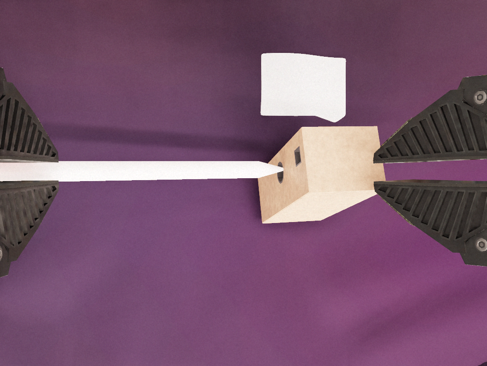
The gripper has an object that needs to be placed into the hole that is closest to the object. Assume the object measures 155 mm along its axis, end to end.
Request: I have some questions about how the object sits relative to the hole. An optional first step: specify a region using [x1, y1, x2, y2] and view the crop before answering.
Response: [200, 130, 300, 230]
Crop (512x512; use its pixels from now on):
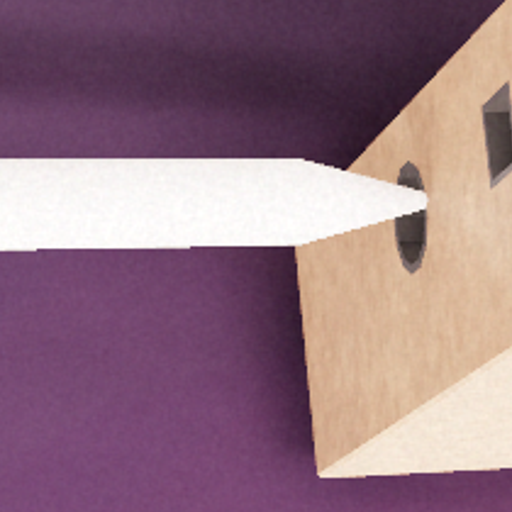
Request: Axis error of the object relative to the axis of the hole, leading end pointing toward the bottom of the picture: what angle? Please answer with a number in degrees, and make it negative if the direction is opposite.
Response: 1
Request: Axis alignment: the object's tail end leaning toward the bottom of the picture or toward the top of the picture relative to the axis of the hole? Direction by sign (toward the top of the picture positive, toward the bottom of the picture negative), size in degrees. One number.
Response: 1
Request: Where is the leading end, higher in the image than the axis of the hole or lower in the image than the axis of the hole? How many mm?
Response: higher, 1.8 mm
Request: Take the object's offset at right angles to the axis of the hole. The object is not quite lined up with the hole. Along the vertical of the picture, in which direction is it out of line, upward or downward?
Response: Upward
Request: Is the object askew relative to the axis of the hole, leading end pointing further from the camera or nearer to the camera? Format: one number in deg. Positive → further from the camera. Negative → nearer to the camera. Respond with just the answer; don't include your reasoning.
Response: 14
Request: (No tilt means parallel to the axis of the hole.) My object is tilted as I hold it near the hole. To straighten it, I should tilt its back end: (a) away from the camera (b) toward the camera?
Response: a
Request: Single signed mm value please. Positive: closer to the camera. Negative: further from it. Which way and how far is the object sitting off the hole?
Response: 6.5
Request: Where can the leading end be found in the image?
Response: (426, 200)
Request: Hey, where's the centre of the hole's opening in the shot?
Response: (410, 217)
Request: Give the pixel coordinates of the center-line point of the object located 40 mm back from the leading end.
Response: (72, 203)
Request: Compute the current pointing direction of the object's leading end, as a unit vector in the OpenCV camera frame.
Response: [0.89, -0.02, 0.46]
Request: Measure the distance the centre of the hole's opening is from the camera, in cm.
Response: 26.8 cm
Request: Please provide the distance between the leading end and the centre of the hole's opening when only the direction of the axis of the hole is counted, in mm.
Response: 0.3 mm
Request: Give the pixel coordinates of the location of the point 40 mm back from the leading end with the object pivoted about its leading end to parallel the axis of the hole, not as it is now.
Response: (43, 211)
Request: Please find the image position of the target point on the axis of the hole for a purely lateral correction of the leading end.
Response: (407, 217)
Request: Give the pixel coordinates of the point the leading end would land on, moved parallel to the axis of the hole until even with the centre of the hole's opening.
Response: (428, 200)
